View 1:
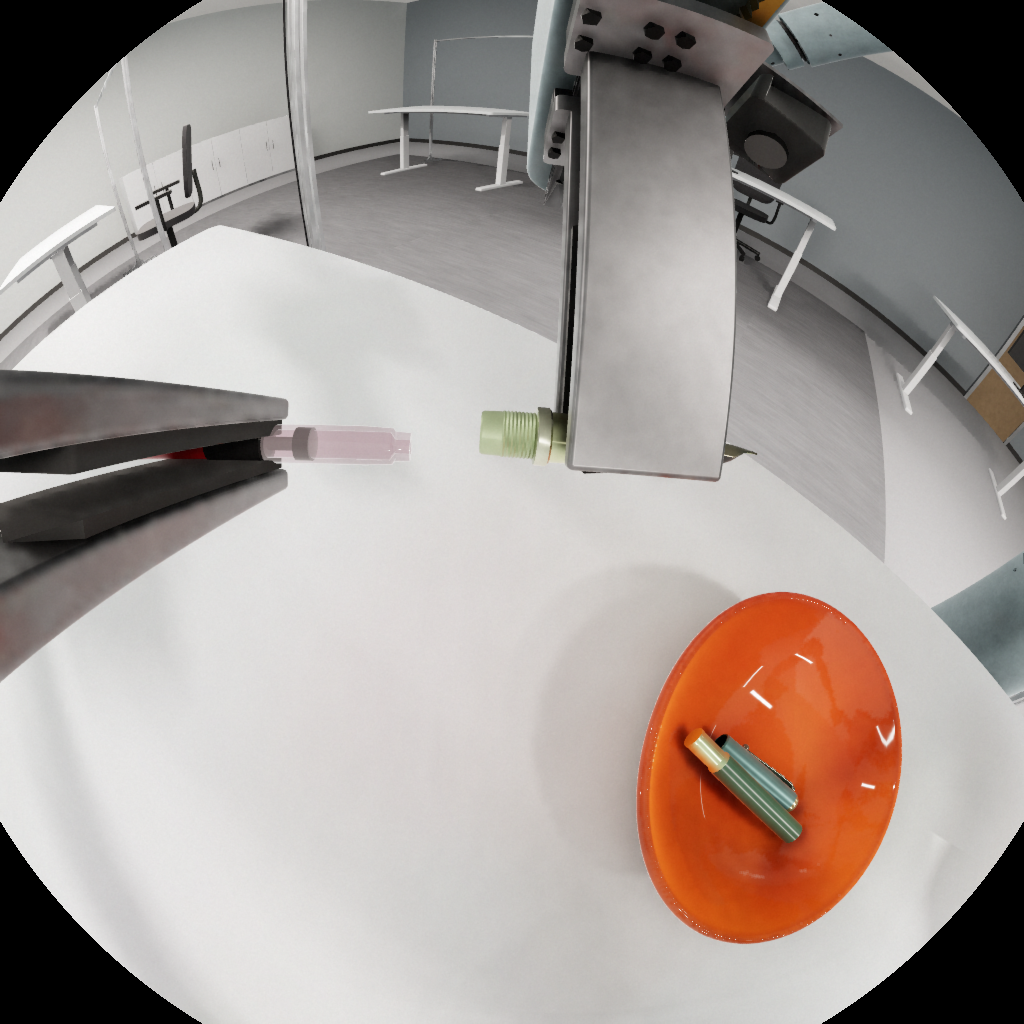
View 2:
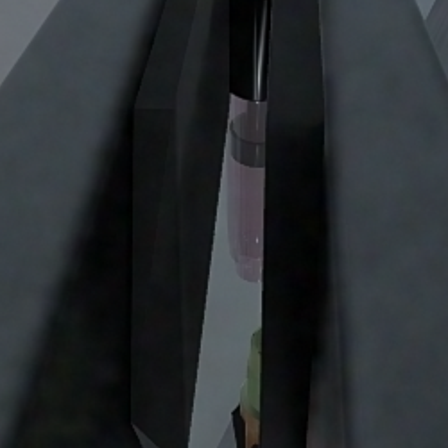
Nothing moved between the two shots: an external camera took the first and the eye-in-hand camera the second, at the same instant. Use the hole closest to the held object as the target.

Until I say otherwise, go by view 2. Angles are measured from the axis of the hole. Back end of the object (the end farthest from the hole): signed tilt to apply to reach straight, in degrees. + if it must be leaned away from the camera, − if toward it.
6.0°

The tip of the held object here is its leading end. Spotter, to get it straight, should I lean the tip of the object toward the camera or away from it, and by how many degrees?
Toward the camera, 6.0°

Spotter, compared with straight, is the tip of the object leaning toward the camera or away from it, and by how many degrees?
Away from the camera, 6.0°

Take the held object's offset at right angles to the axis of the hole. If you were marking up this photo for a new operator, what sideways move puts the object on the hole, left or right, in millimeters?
Right, 3.5 mm
